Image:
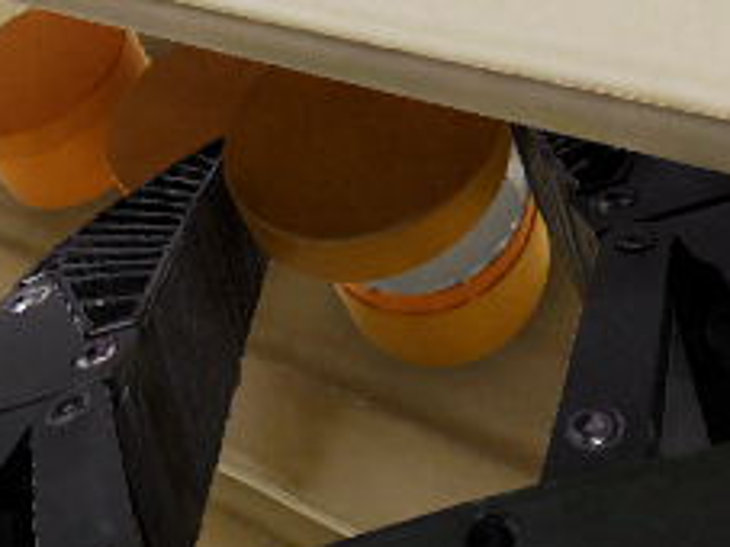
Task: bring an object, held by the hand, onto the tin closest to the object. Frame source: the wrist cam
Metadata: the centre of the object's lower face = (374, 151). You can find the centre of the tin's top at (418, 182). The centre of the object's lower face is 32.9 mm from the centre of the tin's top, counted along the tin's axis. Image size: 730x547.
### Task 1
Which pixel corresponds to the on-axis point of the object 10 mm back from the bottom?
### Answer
(361, 114)
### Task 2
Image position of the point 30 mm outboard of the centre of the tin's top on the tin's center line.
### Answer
(388, 95)
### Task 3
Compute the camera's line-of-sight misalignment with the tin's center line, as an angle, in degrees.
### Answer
36
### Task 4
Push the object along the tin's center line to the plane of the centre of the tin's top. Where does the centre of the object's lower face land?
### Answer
(411, 247)
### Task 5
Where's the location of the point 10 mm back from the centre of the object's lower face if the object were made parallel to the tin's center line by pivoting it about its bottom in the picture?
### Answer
(361, 117)
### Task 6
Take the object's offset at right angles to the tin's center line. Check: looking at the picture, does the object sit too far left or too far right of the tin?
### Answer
Too far left
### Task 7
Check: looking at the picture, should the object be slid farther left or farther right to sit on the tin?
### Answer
Farther right
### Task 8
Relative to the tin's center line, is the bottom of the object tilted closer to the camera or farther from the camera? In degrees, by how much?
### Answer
4° closer
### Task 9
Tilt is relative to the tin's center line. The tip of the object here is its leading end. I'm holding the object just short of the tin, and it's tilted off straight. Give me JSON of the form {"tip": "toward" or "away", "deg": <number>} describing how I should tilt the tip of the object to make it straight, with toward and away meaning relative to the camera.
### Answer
{"tip": "away", "deg": 4}
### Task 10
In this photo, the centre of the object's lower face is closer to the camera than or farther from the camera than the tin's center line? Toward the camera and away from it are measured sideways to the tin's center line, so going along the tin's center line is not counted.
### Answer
Closer
